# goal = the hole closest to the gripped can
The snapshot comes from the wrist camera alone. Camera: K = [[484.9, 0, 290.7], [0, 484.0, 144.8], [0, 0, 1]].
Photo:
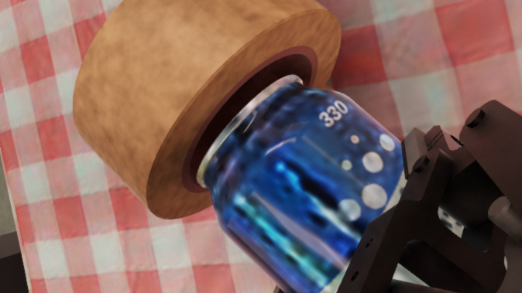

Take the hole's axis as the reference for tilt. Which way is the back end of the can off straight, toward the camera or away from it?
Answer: Away from the camera, by 7°.

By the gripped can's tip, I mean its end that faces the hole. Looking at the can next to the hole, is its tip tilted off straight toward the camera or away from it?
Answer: Its tip is tilted off toward the camera.

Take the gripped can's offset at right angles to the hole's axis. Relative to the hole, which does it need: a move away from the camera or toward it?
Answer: away

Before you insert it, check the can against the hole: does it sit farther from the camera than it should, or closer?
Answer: Closer
